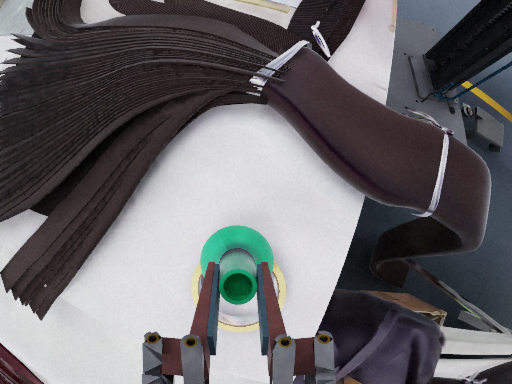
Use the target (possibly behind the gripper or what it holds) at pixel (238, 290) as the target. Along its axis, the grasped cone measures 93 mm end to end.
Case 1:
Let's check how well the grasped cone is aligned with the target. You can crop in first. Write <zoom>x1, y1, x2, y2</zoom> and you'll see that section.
<zoom>130, 110, 370, 350</zoom>
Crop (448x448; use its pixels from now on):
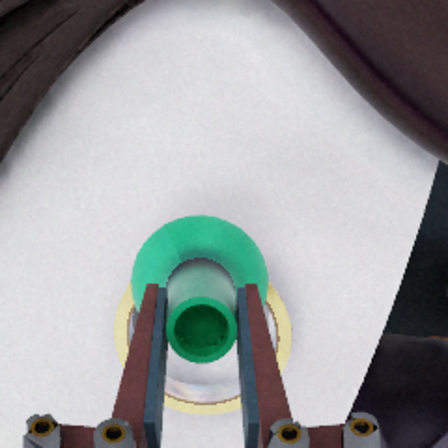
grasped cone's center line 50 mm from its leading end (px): [201, 305]
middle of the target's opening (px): [202, 337]
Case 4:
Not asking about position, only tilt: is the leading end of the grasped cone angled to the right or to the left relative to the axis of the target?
left
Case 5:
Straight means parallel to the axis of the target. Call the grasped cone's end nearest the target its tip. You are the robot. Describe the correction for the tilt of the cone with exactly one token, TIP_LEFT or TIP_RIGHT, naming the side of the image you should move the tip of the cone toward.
TIP_RIGHT
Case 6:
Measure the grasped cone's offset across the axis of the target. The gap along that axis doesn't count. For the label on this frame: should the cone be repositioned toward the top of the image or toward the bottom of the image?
Bottom
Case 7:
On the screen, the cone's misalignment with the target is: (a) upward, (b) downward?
(a) upward
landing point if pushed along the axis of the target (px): [200, 279]
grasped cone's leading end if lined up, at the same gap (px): [201, 343]
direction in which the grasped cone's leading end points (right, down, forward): [-0.08, 0.07, 0.99]
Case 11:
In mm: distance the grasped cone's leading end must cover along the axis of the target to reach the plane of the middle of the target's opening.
Unclear at this size: probably 5 to 33 mm. A closer look would help.
